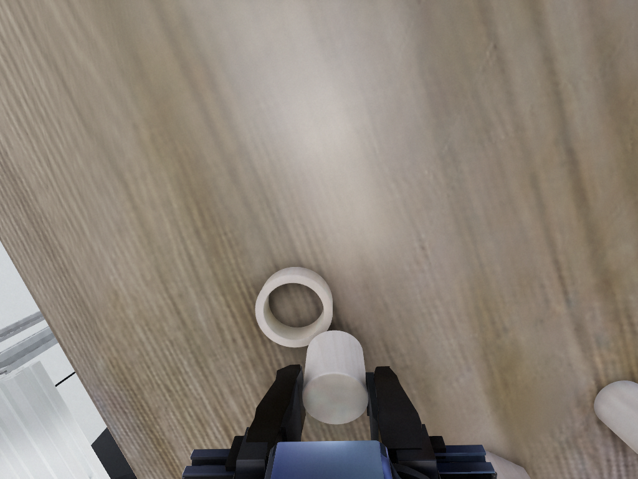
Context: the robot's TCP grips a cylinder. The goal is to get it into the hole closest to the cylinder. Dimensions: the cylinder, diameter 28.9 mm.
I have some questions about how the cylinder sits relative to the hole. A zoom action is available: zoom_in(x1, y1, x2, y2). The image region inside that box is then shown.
zoom_in(200, 209, 470, 479)
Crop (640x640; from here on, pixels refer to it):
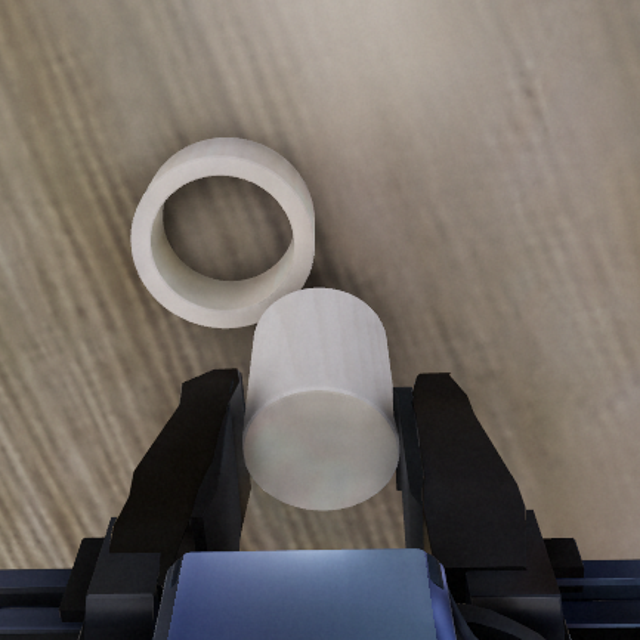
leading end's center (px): (319, 343)
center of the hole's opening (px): (221, 245)
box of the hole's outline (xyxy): [150, 176, 293, 311]
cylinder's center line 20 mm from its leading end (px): (320, 411)
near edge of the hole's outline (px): (228, 176)
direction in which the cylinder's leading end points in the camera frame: [0.04, -0.33, 0.94]
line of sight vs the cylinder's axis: 38°
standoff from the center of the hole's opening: 6 mm
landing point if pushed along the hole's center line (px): (319, 329)
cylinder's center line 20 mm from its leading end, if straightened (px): (320, 400)

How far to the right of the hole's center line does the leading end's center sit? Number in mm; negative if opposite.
24

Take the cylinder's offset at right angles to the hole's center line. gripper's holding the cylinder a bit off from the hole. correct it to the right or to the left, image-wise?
to the left

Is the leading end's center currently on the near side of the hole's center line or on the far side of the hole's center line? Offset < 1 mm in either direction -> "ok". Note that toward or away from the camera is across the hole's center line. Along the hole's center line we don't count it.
far side

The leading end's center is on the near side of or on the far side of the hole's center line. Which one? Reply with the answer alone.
far side

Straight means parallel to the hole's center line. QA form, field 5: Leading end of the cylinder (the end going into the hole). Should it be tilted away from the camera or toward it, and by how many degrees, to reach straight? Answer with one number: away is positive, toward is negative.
8°

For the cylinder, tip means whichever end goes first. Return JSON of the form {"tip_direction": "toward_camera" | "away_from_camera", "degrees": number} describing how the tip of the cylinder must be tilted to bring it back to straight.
{"tip_direction": "away_from_camera", "degrees": 8}
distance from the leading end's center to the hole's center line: 30 mm
